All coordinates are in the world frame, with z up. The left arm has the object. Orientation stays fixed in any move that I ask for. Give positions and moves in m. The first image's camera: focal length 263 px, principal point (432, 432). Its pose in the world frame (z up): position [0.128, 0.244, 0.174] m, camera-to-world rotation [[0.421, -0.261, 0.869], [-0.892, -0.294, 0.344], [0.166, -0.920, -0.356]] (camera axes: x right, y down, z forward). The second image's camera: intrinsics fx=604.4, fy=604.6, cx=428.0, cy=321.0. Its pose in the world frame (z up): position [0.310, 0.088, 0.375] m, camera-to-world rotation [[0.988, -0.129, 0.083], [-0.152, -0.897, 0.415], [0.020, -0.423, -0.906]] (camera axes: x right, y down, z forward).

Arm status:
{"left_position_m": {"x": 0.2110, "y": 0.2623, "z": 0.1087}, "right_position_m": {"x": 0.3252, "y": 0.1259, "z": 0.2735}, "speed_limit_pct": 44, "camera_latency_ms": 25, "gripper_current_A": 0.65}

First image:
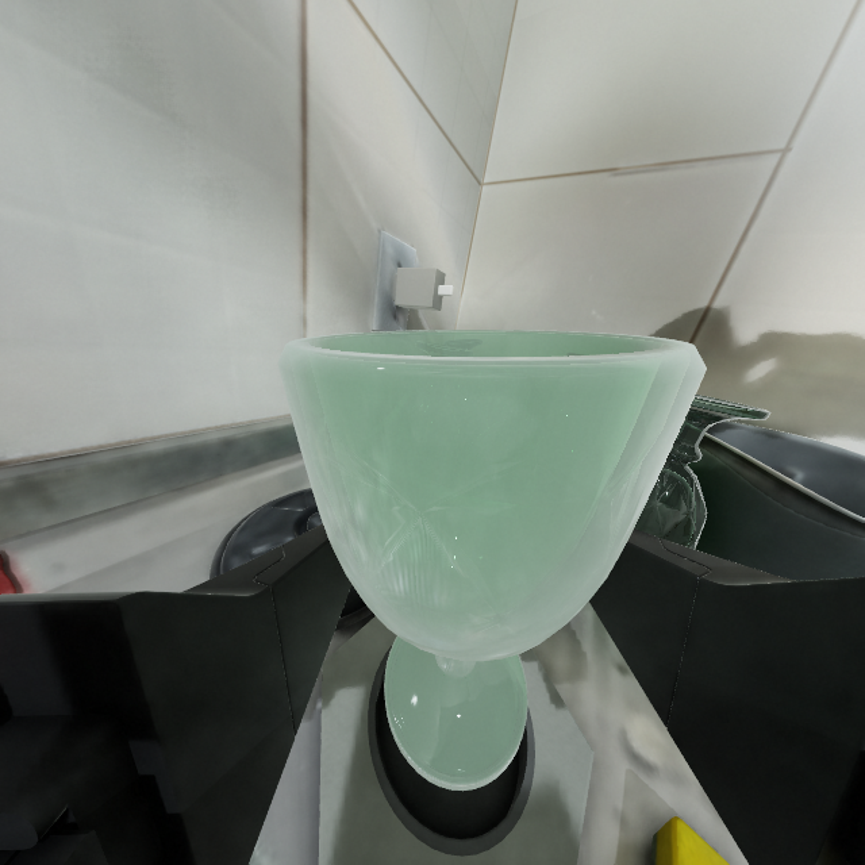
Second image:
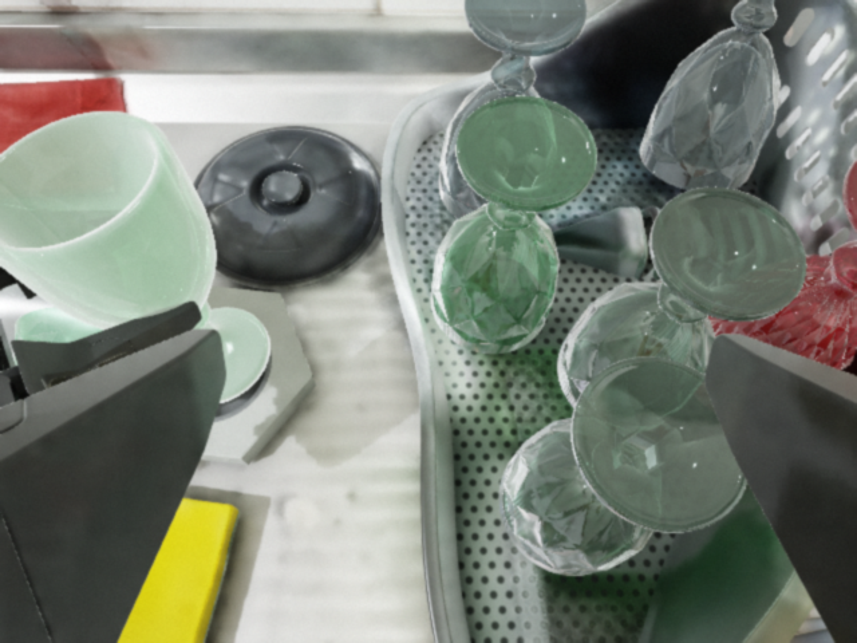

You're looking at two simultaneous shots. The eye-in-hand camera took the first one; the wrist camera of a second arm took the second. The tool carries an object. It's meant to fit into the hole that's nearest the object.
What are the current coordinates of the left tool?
{"x": 0.2110, "y": 0.2623, "z": 0.1087}

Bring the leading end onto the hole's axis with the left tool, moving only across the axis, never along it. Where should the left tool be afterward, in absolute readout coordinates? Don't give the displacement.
{"x": 0.2045, "y": 0.2600, "z": 0.1087}
